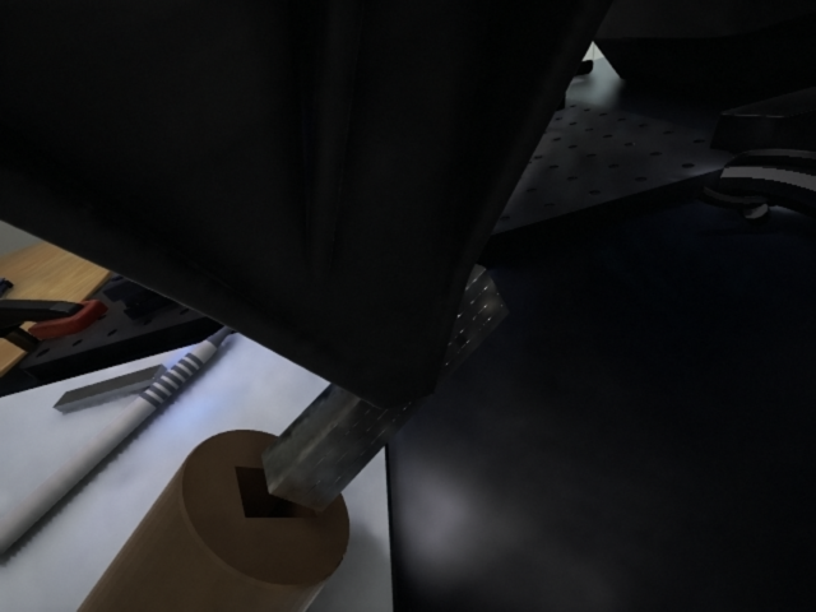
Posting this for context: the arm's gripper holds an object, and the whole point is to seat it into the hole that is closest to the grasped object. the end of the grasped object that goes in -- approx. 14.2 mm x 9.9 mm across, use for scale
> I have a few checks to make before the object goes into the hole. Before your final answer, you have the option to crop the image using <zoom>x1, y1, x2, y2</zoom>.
<zoom>210, 380, 430, 600</zoom>
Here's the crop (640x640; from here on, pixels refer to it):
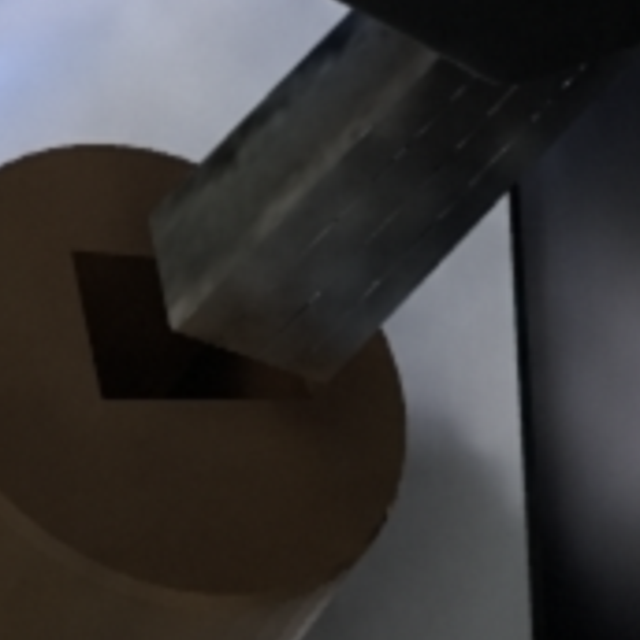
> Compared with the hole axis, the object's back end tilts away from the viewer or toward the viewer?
away
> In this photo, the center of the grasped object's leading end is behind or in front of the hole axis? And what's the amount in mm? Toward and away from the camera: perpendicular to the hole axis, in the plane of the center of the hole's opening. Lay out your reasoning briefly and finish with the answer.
Leading end at [234, 303], hole at [193, 325]
Gap along the axis ≈ 4.3 mm
Pushed straight in, it lands at [199, 352]
Its miss has a component of 17.7 px toward the viewer
Scale that way ≈ 10.38 px/mm
Offset = 17.7 / 10.38 = 1.7 mm
=> in front, 1.7 mm
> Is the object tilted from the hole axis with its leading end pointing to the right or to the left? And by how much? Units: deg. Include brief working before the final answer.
Leading end at [234, 303]
20 mm back along its center line: [440, 90]
If it were straight, that would be at [403, 73]
The difference has a component of 40.8 px to the right
At about 14.26 px/mm, that's 40.8 / 14.26 = 2.9 mm
Its back end leans asin(2.9 / 20) = 8° that way, so its leading end points to the left
=> left, 8°
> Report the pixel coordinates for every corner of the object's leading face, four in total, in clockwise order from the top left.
[144, 218], [288, 276], [324, 386], [166, 337]
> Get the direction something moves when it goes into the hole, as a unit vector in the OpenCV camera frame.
[-0.59, 0.81, 0.03]
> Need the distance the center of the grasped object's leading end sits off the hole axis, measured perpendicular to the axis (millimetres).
2.2 mm
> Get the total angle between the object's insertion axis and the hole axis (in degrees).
11°
